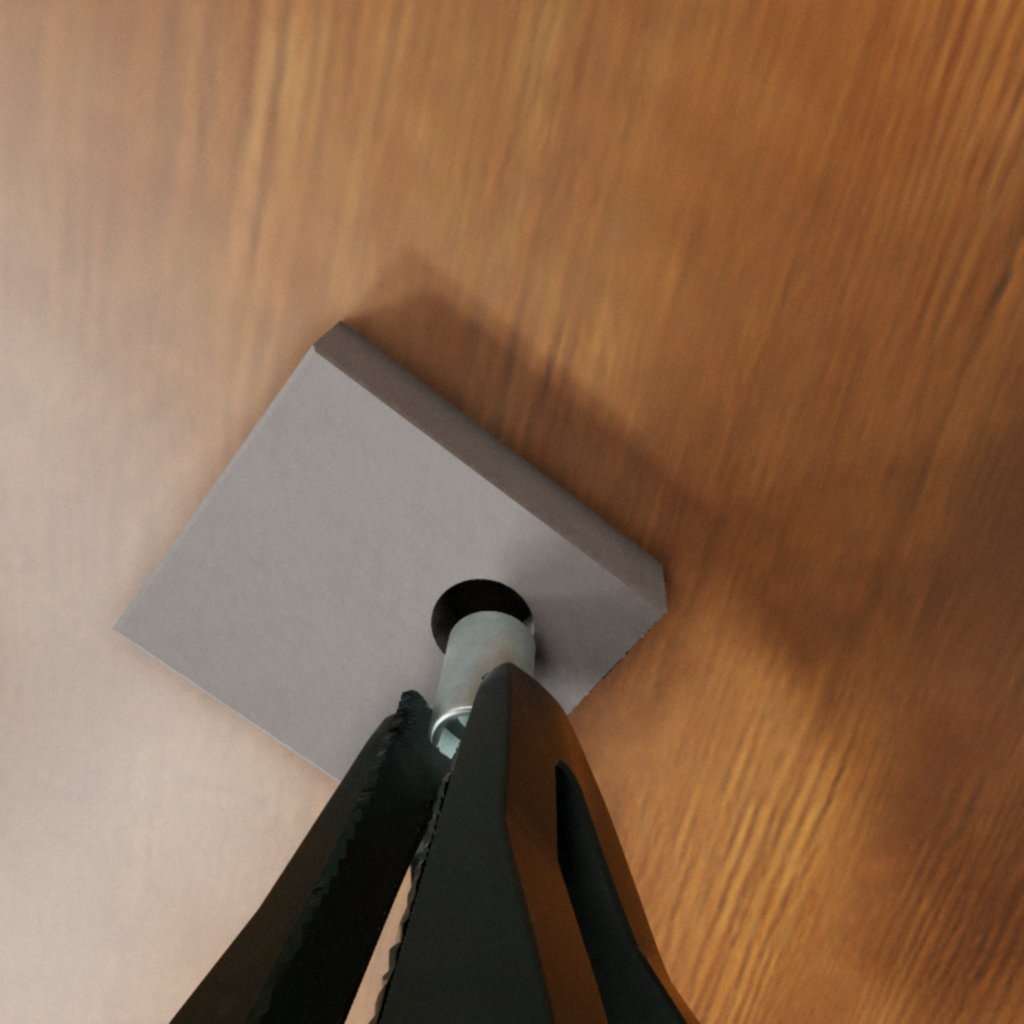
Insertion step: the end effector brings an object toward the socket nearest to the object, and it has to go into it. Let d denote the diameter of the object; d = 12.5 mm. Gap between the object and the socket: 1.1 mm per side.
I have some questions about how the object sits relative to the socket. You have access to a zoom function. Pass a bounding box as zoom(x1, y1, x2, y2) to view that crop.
zoom(370, 530, 580, 740)
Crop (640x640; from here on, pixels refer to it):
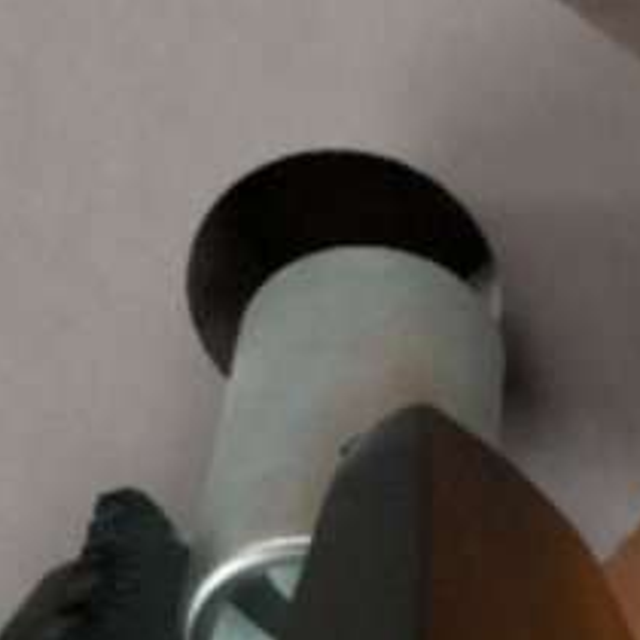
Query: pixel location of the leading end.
(372, 347)
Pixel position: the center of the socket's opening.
(342, 292)
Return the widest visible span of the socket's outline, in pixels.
316
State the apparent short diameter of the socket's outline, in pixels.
277
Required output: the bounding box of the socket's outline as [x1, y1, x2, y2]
[187, 149, 499, 431]
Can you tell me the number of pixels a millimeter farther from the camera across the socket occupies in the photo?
18.9
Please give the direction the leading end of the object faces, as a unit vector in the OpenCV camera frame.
[0.09, -0.51, 0.85]
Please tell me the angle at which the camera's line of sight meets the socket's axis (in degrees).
28
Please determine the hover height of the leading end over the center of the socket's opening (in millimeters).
1.8
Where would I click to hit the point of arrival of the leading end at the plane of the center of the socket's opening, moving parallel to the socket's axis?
(376, 329)
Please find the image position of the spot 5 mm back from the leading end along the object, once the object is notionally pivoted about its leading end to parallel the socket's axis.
(361, 400)
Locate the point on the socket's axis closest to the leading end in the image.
(338, 310)
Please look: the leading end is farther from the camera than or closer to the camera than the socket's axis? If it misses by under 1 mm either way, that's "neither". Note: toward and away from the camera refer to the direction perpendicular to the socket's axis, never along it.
Farther
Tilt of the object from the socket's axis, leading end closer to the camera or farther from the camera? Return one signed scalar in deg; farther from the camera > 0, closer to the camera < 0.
-10
